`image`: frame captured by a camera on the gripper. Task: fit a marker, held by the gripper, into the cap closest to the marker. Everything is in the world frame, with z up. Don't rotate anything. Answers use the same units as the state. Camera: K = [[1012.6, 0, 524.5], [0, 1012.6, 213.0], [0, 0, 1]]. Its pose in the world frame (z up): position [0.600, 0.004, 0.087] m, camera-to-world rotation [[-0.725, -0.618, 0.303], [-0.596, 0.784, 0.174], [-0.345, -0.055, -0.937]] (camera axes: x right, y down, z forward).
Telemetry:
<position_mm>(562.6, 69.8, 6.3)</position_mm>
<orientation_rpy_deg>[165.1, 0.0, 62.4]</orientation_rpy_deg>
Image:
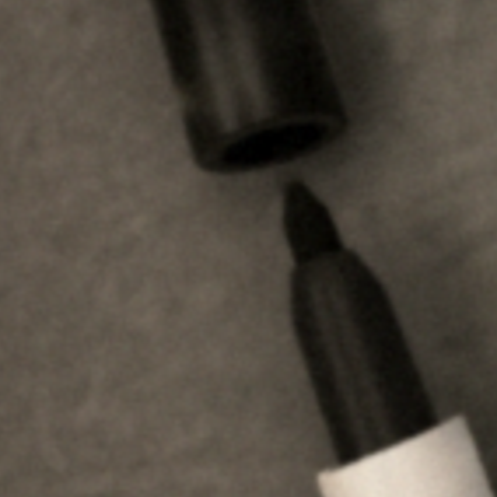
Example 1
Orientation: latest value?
[165.1, 0.0, 62.4]
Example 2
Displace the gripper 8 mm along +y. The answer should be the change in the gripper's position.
(0.0, 8.0, 0.0)
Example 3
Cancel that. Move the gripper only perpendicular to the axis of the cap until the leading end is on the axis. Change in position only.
(2.5, 4.0, -7.3)
